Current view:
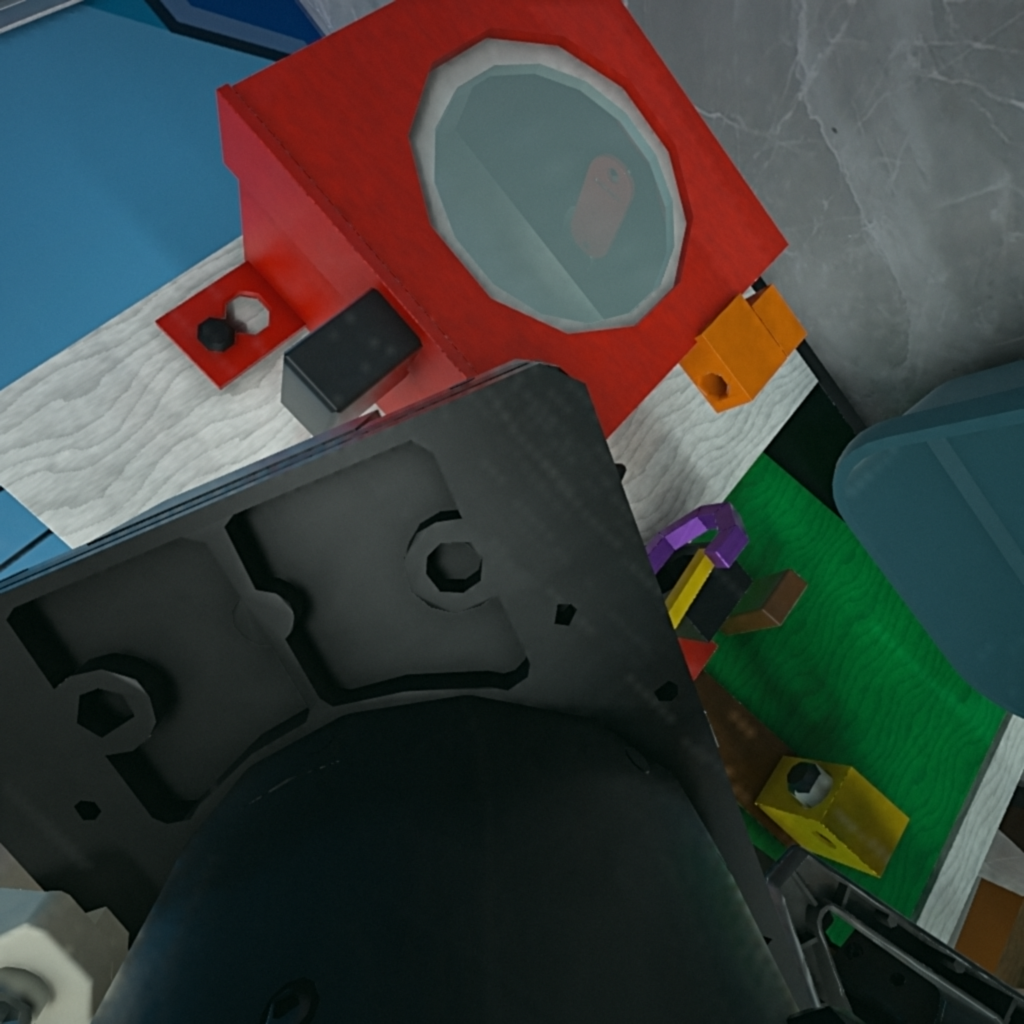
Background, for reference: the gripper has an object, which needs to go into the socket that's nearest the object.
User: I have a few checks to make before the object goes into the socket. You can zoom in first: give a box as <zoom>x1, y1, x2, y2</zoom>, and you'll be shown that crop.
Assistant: <zoom>550, 280, 770, 500</zoom>
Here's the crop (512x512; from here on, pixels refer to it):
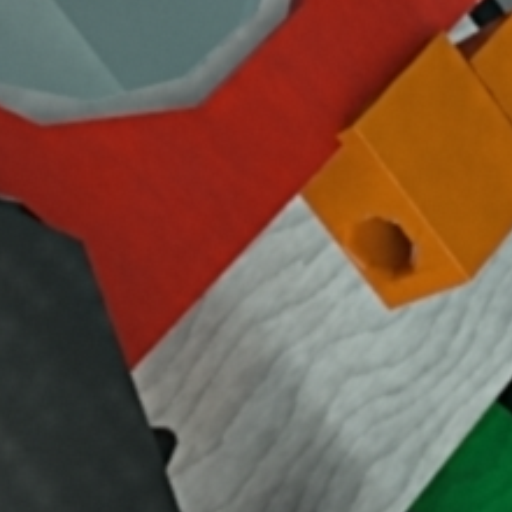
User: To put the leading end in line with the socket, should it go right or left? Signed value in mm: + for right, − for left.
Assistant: 4.2
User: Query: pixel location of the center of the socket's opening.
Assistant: (379, 248)
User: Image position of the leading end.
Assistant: (170, 436)
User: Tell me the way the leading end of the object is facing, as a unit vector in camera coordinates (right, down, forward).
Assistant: [0.77, -0.48, 0.42]
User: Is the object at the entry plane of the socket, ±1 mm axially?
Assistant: no
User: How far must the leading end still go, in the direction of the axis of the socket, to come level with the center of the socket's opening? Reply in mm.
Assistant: 46.9 mm
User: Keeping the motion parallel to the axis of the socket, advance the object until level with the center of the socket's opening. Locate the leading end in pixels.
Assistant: (361, 225)
